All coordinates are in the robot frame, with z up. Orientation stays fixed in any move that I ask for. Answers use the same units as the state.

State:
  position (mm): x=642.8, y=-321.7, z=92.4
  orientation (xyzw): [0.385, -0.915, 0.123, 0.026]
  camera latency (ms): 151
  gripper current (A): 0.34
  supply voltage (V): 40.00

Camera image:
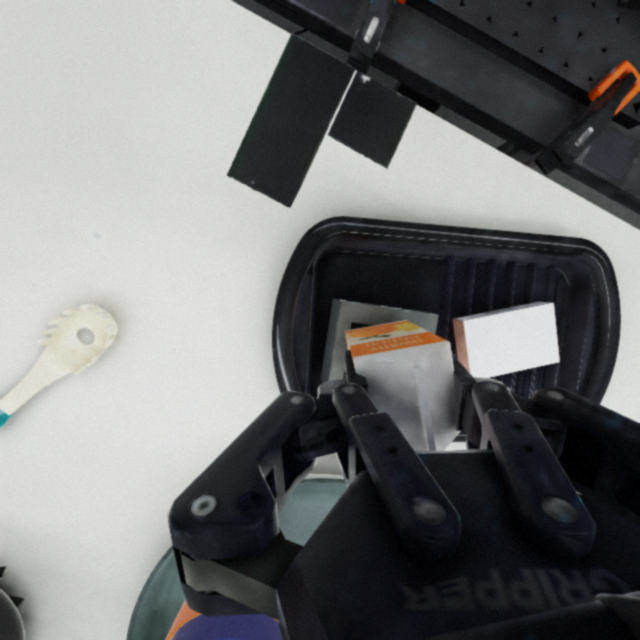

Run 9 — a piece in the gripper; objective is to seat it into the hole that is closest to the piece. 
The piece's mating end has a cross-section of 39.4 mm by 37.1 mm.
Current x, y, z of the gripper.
x=642.8, y=-321.7, z=92.4
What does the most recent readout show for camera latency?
151 ms
